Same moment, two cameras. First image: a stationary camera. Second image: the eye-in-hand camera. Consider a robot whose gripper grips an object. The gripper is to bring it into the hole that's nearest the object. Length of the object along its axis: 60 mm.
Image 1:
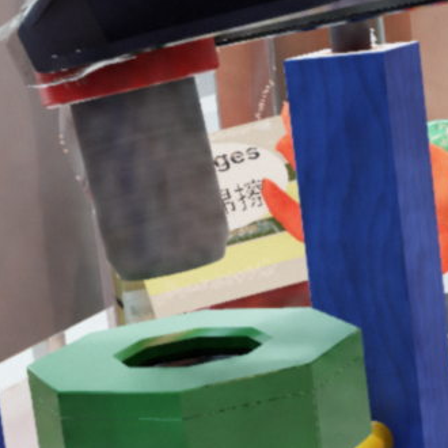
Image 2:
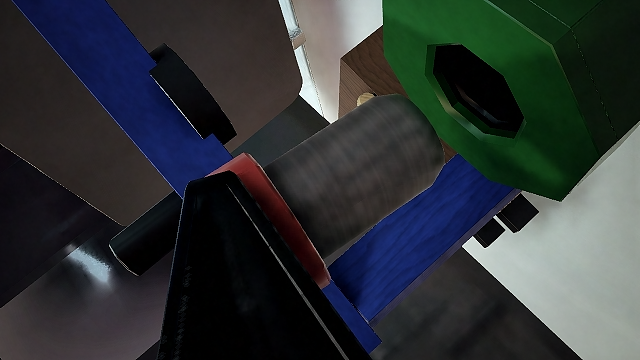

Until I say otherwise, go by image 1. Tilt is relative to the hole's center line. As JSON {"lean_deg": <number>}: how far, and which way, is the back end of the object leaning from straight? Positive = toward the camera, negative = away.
{"lean_deg": -4}

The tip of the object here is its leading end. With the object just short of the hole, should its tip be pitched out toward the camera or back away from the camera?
Back away from the camera

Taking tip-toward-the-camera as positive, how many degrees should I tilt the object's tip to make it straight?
-4 degrees

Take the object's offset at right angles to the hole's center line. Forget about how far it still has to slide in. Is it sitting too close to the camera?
No

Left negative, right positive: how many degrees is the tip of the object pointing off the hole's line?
6°

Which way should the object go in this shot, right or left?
It should go right.

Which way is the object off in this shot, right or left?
It's off to the left.

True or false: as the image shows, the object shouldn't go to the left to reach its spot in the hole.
True
